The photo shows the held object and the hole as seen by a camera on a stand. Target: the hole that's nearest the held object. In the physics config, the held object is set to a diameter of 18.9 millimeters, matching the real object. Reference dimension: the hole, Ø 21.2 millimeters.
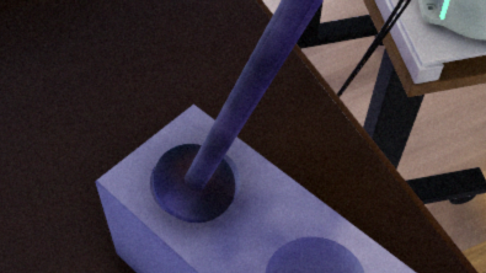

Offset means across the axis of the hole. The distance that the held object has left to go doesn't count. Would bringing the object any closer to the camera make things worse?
Yes
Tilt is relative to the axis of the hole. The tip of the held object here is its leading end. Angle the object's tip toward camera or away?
toward
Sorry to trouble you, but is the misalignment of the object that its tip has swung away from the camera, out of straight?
Yes
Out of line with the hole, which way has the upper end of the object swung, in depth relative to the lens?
Toward the lens
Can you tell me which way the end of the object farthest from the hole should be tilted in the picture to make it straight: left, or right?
Left
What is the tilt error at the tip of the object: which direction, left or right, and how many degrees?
Left, 15°
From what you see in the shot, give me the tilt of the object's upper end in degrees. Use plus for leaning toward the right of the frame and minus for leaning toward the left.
15°
